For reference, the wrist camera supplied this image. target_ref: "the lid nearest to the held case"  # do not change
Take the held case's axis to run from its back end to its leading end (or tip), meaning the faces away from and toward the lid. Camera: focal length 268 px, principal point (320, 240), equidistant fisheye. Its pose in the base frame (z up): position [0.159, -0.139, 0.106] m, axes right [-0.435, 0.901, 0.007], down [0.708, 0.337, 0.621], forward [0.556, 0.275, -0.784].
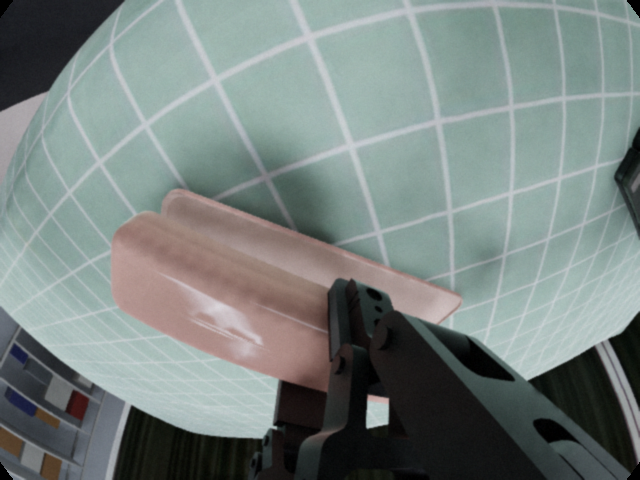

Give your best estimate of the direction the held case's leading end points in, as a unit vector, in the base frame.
[0.20, 0.11, -0.97]
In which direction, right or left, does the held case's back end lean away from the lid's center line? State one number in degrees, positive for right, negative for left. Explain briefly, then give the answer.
Leading end at (326, 330)
20 mm back along its center line: (326, 364)
If it were straight, that would be at (327, 370)
The difference has a component of 0.2 px left
At about 2.5 px/mm, that's 0.2 / 2.5 = 0.1 mm
Its back end leans asin(0.1 / 20) = 0° that way
=> 0
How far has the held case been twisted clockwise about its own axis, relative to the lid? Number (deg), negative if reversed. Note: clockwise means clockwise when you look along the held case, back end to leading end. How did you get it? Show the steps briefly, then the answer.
Across its leading end, its midline runs from (130, 246) to (466, 368)
Matched to the lid, that would run from (130, 246) to (466, 368)
So it's rolled about 0°
=> 0
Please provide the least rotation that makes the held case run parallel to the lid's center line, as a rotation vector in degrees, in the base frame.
[-6, 11, 0]
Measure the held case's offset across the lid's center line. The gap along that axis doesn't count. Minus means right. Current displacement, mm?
0.9 mm
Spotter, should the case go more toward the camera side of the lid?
No
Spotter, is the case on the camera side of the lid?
Yes
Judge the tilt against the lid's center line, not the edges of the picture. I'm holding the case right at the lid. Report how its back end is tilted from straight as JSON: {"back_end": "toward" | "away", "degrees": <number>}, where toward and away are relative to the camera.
{"back_end": "toward", "degrees": 13}
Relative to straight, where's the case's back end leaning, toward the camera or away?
It's leaning toward the camera.
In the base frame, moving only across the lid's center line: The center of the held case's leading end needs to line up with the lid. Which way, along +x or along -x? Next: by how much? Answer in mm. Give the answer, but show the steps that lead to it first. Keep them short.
Move right ≈ 0.9 mm, along [-0.47, 0.88, 0.00]
Move to the far side ≈ 8.7 mm, along [0.88, 0.47, 0.00]
x: 0.9 × -0.47 + 8.7 × 0.88 = 7.2 mm
=> +x, 7.2 mm
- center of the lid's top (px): (326, 284)
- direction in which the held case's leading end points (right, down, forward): [0.00, -0.43, 0.90]
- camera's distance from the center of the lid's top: 15.2 cm
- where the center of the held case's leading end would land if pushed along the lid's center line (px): (324, 274)
